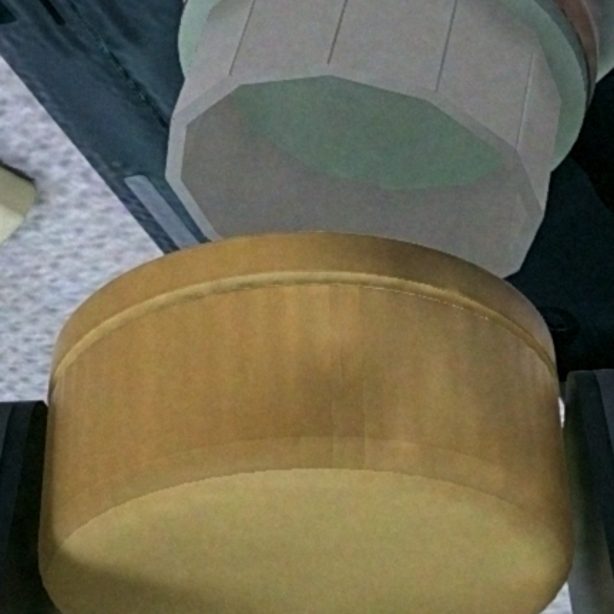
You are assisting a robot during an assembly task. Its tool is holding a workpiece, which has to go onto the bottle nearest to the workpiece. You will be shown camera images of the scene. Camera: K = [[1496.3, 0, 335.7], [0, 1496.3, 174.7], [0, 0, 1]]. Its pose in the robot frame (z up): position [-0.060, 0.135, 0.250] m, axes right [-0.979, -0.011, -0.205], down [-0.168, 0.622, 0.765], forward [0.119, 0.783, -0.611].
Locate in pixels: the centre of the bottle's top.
[348, 196]
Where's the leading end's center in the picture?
[304, 375]
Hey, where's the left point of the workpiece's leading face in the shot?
[51, 362]
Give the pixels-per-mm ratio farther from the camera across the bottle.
6.8
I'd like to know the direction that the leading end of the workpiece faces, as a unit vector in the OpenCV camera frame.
[-0.03, -0.79, 0.61]
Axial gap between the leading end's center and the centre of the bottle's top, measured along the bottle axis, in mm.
19 mm
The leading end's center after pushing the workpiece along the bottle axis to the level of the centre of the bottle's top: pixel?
[351, 191]
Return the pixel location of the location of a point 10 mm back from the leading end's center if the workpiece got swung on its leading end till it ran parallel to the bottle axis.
[275, 486]
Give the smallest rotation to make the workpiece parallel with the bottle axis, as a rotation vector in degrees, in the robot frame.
[1, 14, 0]
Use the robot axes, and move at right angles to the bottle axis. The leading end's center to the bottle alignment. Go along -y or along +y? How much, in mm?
1 mm +y
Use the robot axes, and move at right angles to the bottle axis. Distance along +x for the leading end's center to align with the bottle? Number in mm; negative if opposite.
0
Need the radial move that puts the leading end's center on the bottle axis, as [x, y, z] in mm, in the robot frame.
[0.2, 0.8, 0.0]
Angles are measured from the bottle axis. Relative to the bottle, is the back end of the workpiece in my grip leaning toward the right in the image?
Yes
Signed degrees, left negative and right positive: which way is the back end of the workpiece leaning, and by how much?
+14°
